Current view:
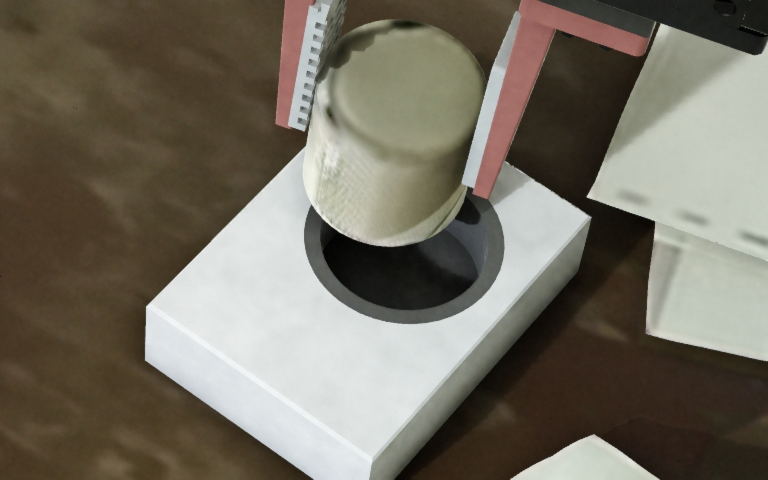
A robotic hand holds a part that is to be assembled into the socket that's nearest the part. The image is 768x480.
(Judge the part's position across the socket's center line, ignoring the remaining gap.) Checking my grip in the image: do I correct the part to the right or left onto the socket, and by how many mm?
Right, 6.6 mm

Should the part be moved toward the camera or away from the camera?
toward the camera

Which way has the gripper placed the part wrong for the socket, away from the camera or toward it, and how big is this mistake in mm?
Away from the camera, 11.8 mm.

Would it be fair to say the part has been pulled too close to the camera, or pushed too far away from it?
pushed

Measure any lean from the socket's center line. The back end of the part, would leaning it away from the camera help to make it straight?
Yes

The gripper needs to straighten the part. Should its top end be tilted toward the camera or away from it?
away

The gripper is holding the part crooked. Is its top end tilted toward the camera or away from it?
toward

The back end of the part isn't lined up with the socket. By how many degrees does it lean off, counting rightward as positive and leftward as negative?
+2°
